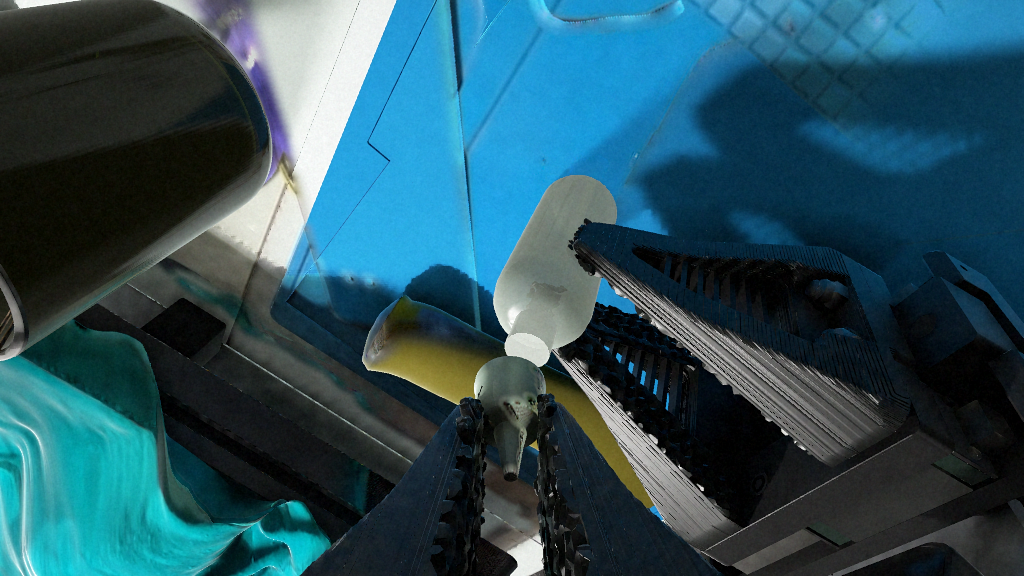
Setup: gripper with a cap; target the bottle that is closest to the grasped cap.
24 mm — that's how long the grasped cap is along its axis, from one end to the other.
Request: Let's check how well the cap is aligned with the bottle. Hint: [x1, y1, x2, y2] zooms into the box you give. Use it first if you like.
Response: [330, 230, 640, 540]
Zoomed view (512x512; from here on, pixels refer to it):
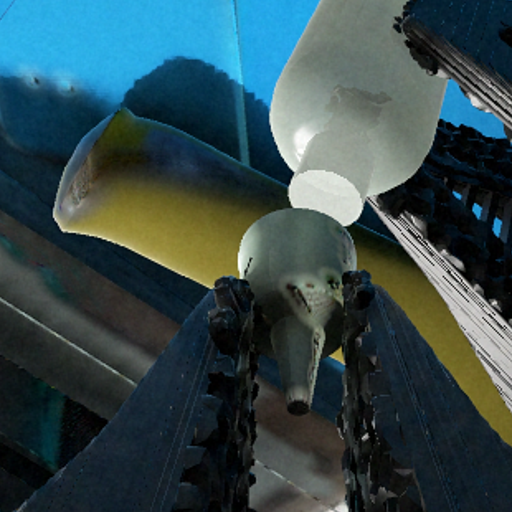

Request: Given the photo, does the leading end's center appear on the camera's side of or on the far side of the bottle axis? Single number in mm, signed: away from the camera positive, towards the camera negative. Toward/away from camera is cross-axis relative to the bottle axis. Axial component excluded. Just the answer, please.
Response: -3.1

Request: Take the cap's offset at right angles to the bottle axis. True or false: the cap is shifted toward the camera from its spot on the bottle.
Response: True

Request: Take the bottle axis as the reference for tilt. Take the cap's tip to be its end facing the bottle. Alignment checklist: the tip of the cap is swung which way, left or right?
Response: left

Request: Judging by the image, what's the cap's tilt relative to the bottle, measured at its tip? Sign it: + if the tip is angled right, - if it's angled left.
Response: -13.4°

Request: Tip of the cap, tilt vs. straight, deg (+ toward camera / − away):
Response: -11.2°
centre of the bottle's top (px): (325, 199)
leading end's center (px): (297, 255)
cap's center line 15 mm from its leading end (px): (297, 343)
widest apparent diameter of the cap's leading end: 117 px
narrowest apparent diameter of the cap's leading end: 92 px
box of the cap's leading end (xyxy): [238, 207, 356, 300]
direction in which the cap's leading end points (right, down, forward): [0.00, -0.48, 0.88]
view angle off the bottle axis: 44.7°
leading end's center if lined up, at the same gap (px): (297, 272)
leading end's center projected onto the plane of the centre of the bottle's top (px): (325, 182)
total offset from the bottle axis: 3.2 mm
